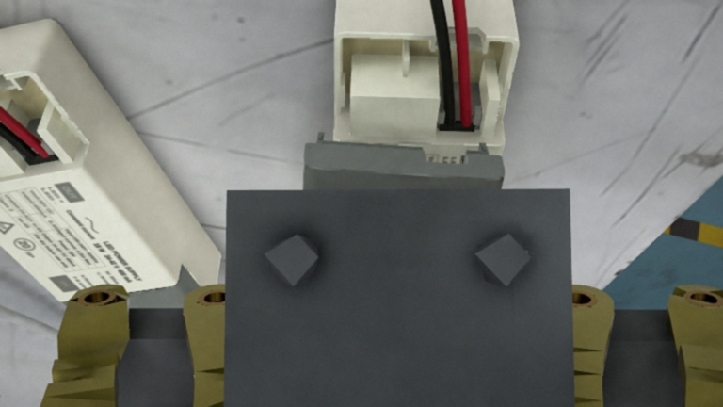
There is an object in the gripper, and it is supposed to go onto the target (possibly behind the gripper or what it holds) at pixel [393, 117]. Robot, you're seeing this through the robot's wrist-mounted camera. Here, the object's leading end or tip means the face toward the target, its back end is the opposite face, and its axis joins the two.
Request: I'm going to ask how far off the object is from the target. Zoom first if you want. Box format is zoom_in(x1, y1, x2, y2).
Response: zoom_in(270, 40, 510, 280)
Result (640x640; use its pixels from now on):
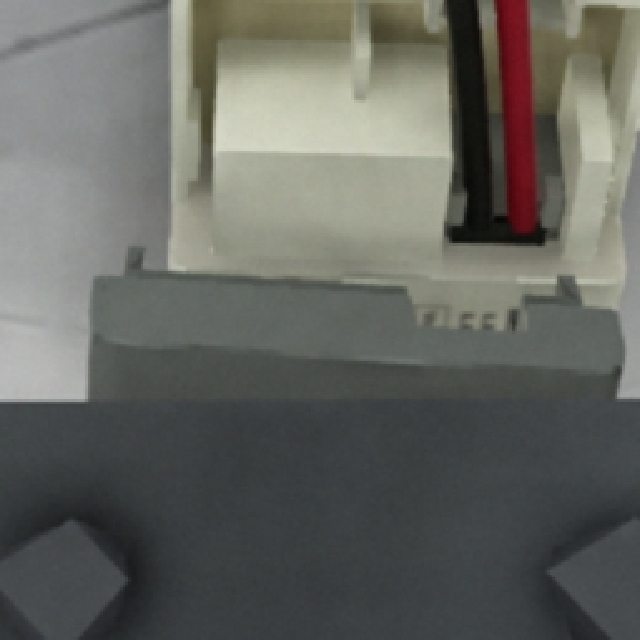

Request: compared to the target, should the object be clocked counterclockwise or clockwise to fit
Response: counterclockwise

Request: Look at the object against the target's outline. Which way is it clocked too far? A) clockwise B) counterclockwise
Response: A

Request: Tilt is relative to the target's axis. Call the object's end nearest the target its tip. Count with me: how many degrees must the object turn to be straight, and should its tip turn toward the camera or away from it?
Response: 11 degrees, toward the camera.

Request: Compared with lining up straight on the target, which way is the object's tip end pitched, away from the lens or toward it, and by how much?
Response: Away from the lens, 11°

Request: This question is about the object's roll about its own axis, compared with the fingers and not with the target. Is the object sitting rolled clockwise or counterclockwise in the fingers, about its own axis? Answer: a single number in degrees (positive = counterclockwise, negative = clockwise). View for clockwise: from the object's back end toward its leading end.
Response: -5

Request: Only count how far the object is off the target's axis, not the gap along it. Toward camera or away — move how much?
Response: 6 mm toward the camera.

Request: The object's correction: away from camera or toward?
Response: Toward the camera.

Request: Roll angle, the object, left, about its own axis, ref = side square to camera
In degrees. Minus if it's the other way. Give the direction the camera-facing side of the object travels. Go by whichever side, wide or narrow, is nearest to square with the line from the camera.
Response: -6
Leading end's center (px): [339, 362]
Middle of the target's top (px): [328, 207]
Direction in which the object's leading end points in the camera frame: [0.02, -0.64, 0.77]

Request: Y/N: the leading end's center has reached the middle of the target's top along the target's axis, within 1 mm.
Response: No
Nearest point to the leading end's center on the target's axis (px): [329, 316]
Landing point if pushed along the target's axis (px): [337, 254]
